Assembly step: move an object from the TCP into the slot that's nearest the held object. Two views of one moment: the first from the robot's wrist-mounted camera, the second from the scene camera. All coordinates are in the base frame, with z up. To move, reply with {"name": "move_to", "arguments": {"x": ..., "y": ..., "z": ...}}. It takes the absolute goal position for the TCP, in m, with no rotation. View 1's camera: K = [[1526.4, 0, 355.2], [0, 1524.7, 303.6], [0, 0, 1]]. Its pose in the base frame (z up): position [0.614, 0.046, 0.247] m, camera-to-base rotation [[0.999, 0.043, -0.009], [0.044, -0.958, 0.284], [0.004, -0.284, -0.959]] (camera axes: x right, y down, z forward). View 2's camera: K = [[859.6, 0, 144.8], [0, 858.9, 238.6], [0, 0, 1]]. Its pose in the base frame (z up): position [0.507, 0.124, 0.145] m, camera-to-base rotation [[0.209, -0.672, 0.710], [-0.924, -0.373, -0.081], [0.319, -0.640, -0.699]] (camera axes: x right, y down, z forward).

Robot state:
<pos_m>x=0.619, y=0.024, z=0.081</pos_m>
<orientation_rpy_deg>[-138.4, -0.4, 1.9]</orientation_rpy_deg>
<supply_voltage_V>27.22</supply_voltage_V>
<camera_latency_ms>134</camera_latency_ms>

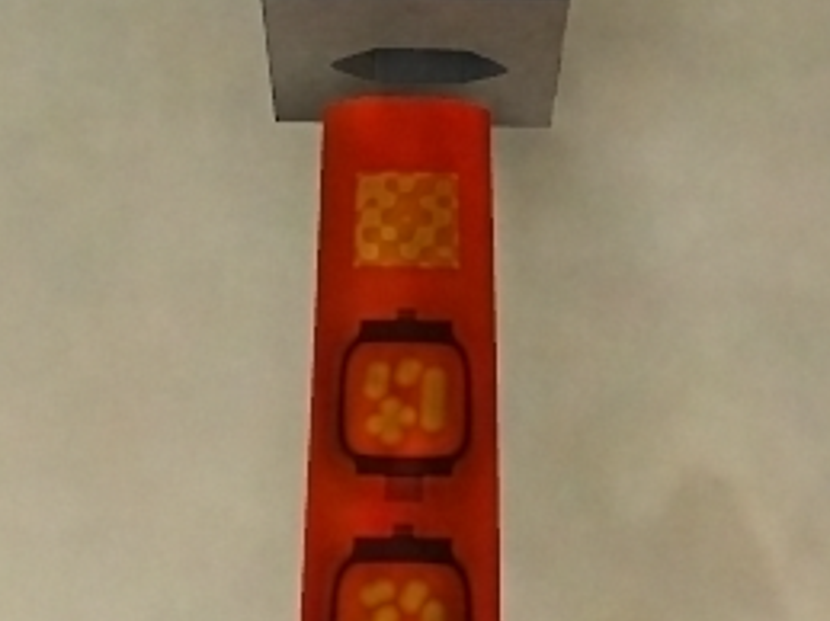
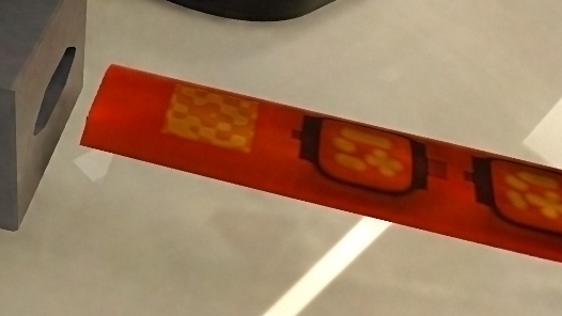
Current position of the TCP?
x=0.619, y=0.024, z=0.081
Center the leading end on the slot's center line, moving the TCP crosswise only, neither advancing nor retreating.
{"name": "move_to", "arguments": {"x": 0.621, "y": 0.024, "z": 0.081}}
